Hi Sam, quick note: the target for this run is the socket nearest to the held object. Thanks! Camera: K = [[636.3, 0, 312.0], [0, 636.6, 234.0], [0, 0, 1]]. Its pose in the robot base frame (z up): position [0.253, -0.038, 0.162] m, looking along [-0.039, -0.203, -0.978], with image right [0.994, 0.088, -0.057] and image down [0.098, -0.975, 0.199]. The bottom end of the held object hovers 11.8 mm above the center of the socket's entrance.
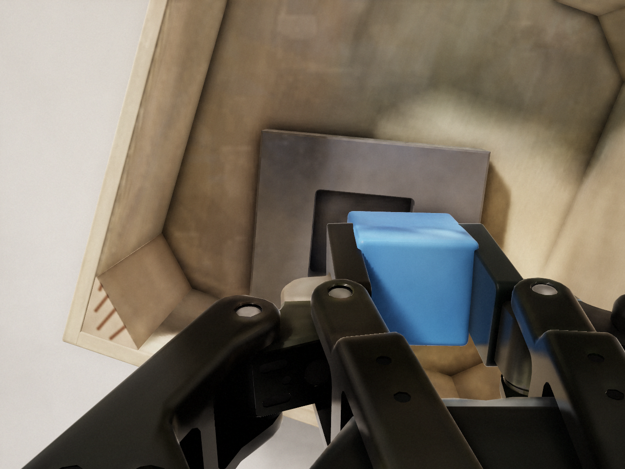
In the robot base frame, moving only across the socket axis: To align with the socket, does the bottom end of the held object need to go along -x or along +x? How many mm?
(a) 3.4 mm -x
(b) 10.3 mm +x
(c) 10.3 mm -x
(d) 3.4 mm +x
c

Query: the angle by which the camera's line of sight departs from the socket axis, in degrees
12

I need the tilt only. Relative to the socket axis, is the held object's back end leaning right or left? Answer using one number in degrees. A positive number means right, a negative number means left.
5

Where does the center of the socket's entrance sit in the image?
(360, 239)

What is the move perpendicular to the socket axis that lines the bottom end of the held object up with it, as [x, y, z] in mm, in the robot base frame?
[-10.3, 1.8, 0.0]

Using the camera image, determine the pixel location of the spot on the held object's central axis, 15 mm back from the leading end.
(405, 275)

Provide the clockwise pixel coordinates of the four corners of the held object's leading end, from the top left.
(347, 209), (450, 212), (442, 303), (342, 301)

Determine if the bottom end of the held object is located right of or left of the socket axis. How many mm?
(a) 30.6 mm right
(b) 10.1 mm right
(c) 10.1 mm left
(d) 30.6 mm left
b

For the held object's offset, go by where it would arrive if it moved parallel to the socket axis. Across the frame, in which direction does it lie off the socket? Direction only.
right

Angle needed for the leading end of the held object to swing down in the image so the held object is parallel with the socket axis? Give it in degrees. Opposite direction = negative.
5

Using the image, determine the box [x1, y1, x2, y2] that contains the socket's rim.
[307, 188, 415, 289]

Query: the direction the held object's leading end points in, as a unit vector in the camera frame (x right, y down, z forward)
[-0.04, -0.28, 0.96]

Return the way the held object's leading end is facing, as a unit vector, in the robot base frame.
[-0.10, 0.07, -0.99]

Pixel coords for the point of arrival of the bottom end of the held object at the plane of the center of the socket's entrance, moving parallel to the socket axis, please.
(393, 248)

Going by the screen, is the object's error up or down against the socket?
The error is down on the screen.

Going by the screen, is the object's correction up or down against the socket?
The correction is up on the screen.

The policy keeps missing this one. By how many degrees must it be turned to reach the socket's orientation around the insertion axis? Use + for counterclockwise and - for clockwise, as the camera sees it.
-3°

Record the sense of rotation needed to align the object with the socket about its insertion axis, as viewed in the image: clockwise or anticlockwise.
clockwise
